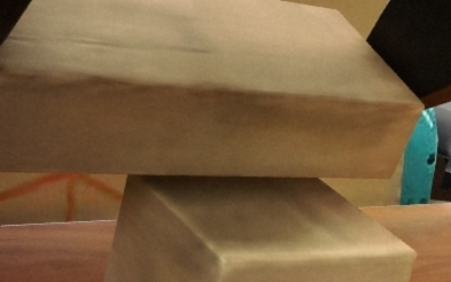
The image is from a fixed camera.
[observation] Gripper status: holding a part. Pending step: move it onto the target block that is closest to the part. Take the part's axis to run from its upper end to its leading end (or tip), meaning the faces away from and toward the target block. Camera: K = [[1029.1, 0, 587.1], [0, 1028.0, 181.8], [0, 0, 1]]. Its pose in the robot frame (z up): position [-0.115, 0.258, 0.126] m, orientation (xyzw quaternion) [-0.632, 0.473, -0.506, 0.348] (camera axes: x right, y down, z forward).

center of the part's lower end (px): (175, 117)
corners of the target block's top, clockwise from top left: (122, 164), (311, 171), (422, 252), (226, 260)
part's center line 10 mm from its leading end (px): (196, 59)
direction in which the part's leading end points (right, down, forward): [-0.46, 0.80, 0.39]
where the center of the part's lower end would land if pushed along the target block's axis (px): (166, 154)

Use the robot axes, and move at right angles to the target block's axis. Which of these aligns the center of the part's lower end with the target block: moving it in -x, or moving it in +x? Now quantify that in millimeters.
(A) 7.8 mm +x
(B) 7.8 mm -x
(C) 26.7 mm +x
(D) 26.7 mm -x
B

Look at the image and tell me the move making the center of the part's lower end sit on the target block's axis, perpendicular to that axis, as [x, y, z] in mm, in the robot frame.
[-7.8, -19.2, 0.0]

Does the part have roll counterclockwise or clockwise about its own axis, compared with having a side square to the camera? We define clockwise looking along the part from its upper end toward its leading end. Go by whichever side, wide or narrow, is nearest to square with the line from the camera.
counterclockwise

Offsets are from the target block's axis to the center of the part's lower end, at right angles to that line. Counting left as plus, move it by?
-15.9 mm

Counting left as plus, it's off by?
15.9 mm

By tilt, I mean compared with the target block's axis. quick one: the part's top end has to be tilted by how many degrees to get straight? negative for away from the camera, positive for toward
-12°

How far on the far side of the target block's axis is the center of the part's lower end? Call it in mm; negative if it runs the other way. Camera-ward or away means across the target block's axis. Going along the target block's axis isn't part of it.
13.2

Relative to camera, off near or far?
Far

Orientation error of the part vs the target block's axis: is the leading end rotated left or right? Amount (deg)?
left, 7°

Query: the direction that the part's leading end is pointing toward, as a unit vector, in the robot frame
[0.16, 0.17, -0.97]

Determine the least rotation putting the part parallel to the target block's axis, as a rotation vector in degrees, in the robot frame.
[-10, 9, 0]
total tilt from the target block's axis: 14°
